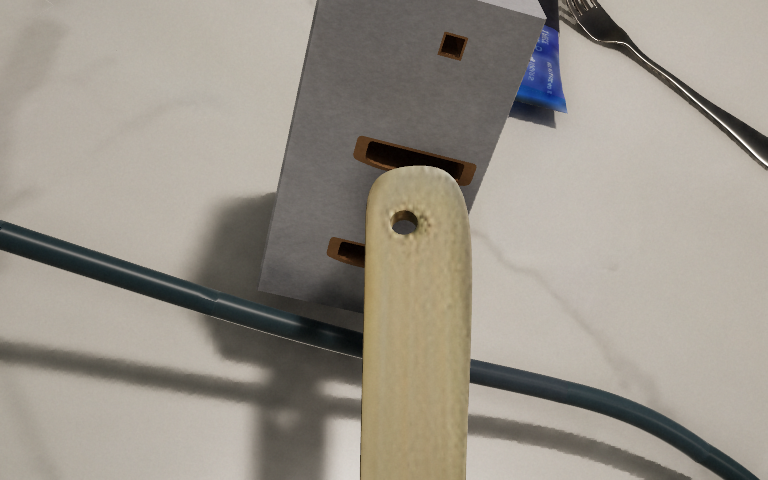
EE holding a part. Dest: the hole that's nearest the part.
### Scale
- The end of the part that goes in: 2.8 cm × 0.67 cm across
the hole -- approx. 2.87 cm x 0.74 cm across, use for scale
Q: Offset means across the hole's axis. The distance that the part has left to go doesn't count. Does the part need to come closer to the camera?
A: No.

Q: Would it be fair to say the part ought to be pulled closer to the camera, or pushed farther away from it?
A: pushed

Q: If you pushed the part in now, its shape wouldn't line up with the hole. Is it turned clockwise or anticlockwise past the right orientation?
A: It's turned anticlockwise past it.

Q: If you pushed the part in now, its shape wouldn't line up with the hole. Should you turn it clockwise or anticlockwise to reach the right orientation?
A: Turn it clockwise.

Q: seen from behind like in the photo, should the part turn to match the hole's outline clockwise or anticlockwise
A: clockwise

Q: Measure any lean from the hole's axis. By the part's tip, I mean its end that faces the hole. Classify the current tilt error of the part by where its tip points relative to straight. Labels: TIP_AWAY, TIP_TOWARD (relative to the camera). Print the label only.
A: TIP_TOWARD

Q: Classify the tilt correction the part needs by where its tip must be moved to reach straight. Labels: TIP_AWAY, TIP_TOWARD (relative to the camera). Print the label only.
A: TIP_AWAY
